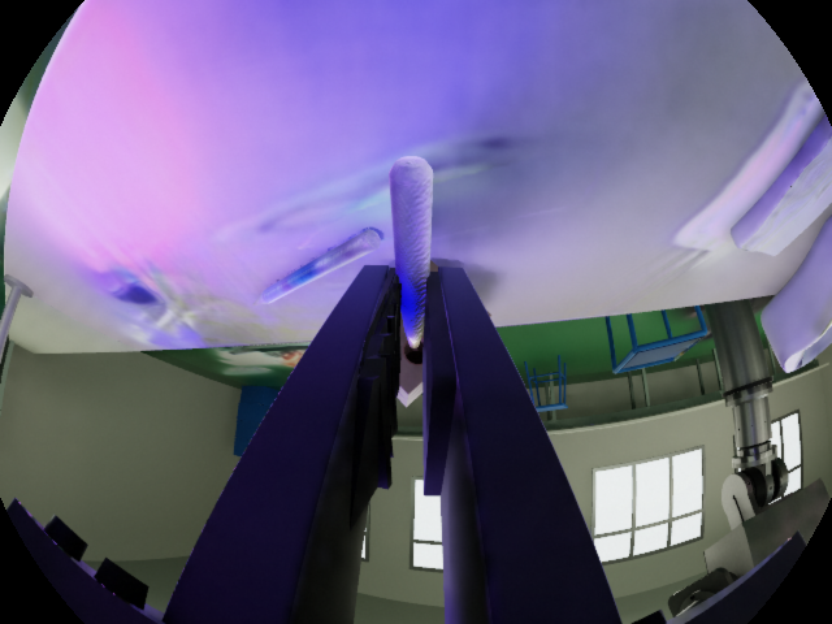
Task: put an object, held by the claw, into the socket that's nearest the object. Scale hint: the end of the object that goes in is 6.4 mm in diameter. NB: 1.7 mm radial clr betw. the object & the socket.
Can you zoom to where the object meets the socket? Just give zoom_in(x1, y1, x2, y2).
zoom_in(350, 260, 480, 390)
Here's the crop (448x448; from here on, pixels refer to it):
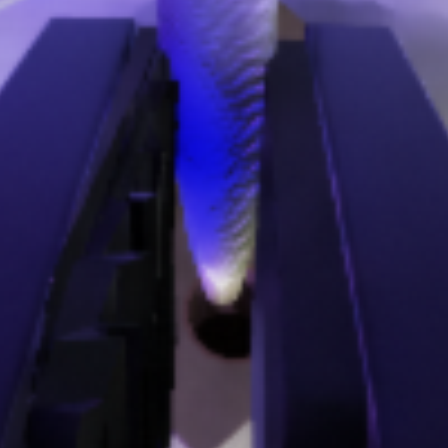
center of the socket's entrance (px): (236, 312)
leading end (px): (222, 292)
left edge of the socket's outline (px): (188, 305)
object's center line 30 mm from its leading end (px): (219, 83)
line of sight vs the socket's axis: 18°
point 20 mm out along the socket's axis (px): (248, 243)
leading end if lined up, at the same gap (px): (241, 285)
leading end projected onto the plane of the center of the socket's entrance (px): (219, 319)
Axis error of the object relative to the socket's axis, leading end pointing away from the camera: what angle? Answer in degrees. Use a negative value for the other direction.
-11
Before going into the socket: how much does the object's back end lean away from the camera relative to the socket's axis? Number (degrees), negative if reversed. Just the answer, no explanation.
11
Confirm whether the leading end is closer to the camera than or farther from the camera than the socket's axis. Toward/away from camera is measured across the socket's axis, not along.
closer
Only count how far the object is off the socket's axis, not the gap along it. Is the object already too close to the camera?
Yes
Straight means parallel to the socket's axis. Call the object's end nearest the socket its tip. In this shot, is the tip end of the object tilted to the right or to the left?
It's tilted to the right.
